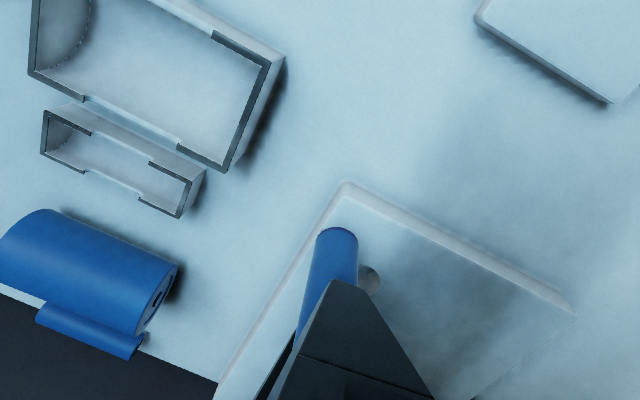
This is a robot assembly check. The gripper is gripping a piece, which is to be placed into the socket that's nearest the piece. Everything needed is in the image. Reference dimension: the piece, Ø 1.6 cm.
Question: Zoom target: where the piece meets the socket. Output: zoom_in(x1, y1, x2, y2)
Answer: zoom_in(210, 160, 420, 370)
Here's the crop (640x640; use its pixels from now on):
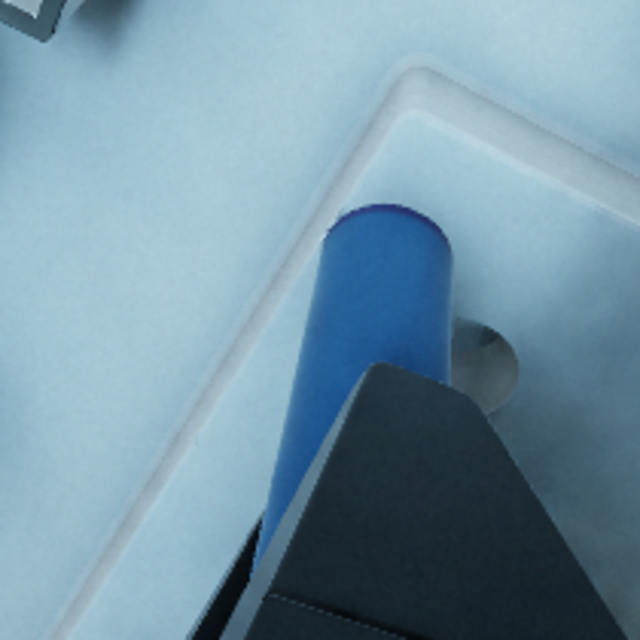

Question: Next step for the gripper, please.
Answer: Move the piece 9.1 mm to the right and 18.1 mm away from the viewer. Then slide it straight in.
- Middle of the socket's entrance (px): [453, 370]
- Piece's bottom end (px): [387, 256]
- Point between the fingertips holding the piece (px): [362, 439]
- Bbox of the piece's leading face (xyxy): [322, 201, 453, 309]
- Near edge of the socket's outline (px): [457, 319]
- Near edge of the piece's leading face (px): [389, 201]
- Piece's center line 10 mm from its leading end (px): [381, 308]
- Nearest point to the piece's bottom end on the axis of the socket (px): [453, 376]
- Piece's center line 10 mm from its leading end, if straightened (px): [381, 307]
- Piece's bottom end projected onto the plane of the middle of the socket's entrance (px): [387, 251]
